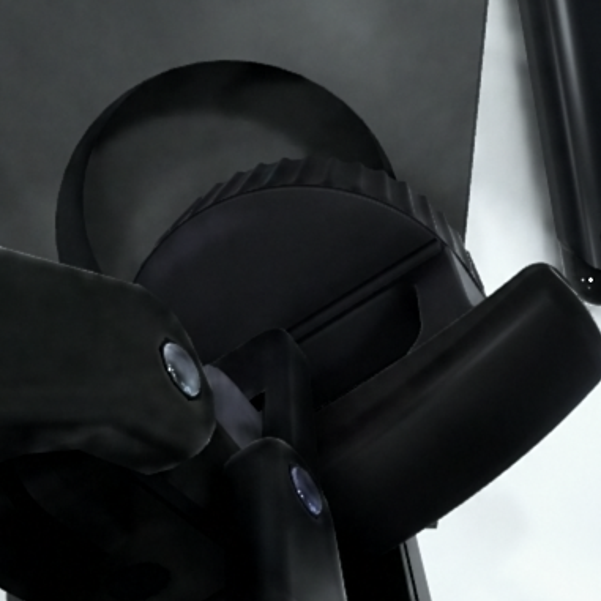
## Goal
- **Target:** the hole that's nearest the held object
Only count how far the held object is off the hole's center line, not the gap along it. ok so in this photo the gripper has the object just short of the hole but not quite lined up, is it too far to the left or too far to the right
too far to the right
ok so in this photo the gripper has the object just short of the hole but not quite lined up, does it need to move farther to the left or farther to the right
farther to the left
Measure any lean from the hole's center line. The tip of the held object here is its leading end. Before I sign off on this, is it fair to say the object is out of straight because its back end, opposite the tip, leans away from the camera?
Yes
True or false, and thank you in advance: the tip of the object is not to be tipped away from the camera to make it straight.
False
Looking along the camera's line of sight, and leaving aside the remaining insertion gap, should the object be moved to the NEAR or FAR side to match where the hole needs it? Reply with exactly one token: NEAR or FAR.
NEAR
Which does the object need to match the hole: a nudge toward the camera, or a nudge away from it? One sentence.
It needs a nudge toward the camera.
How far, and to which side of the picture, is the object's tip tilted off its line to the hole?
7° to the right
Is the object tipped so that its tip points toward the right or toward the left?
Its tip points toward the right.
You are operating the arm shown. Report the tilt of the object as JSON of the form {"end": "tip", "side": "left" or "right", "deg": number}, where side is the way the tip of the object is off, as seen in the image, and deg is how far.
{"end": "tip", "side": "right", "deg": 7}
